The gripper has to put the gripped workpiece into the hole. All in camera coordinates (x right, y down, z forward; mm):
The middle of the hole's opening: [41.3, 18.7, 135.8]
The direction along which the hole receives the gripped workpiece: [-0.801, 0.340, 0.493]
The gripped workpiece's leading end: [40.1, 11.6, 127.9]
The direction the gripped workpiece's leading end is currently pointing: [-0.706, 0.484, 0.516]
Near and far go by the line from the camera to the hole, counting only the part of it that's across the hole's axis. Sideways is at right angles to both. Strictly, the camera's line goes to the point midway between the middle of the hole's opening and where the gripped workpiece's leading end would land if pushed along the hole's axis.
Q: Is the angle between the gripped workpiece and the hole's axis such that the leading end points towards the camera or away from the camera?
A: away
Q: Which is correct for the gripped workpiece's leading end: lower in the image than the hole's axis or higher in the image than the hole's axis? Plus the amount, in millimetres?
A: higher, 5.5 mm
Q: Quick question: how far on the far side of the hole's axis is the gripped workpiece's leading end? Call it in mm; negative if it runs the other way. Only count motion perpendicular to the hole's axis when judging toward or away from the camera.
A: -7.5
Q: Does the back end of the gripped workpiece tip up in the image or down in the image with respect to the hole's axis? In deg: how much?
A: up, 9°
